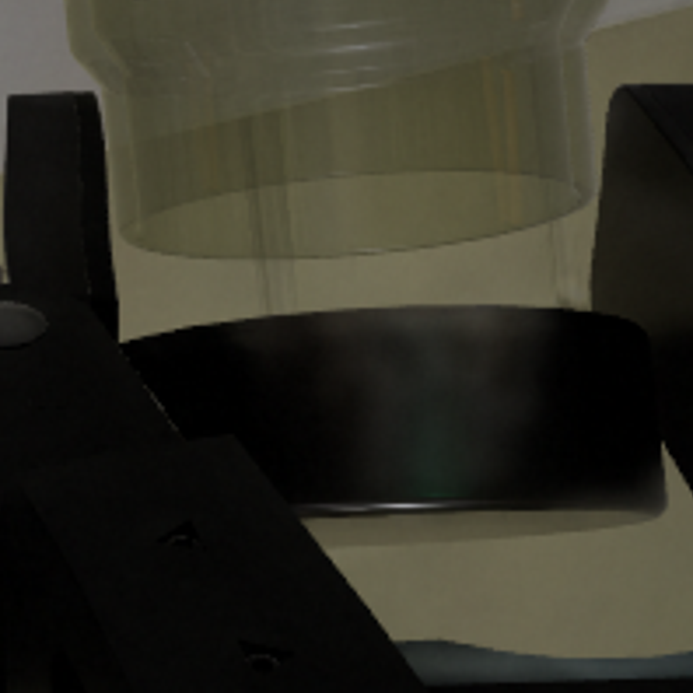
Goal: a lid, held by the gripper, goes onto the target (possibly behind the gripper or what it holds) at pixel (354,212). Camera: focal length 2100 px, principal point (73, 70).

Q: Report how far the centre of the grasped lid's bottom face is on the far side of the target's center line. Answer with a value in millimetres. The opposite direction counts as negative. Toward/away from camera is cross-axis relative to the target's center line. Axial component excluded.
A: -4.4
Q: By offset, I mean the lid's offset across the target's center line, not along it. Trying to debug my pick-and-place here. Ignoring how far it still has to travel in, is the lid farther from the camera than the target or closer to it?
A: Closer
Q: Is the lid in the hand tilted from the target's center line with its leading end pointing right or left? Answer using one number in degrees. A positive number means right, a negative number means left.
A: 1
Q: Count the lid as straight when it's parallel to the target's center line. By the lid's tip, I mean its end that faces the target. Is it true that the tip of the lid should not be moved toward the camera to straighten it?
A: No
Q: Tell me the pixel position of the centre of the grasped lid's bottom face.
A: (361, 349)
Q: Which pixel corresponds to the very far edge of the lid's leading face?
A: (363, 383)
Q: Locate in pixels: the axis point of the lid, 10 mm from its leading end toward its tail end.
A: (371, 479)
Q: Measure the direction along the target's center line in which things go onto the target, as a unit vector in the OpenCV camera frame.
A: [-0.11, -0.99, -0.10]
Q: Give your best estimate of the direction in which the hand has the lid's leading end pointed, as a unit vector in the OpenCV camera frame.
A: [-0.04, -0.96, 0.27]
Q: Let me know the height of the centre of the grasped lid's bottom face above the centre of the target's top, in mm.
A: 10.1 mm
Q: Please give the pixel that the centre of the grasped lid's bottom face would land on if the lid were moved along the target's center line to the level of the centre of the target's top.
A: (349, 223)
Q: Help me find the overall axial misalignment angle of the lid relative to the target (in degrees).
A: 22°
